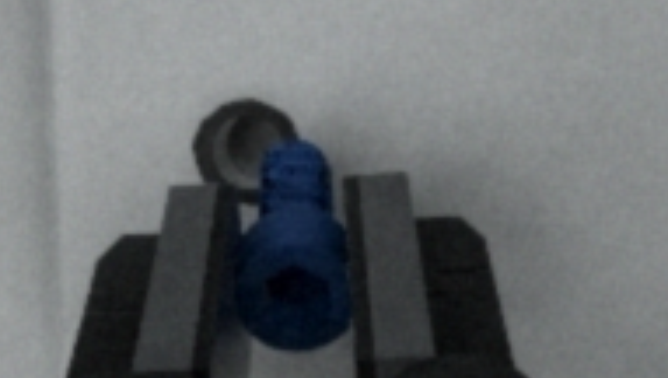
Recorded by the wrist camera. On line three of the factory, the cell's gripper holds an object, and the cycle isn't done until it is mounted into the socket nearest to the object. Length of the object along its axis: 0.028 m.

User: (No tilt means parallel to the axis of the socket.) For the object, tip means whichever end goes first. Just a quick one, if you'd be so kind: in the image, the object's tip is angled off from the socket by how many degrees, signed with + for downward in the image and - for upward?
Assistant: -20°
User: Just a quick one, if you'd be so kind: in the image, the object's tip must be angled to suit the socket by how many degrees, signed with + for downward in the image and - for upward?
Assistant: +20°
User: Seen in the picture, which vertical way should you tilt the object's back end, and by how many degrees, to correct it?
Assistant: Up, 20°
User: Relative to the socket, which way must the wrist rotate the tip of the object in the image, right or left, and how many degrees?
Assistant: Right, 7 degrees
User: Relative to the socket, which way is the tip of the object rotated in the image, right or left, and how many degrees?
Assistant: Left, 7 degrees
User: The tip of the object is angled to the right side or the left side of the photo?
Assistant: It is angled to the left side.
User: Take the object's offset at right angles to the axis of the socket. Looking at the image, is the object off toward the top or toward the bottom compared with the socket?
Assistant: It's off toward the bottom of the image.
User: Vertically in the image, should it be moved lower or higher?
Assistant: Higher
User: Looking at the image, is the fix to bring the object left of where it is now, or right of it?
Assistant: The fix is to bring it left.
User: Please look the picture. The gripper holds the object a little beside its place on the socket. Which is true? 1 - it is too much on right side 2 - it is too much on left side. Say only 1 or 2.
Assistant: 1
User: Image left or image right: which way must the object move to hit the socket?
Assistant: Image left
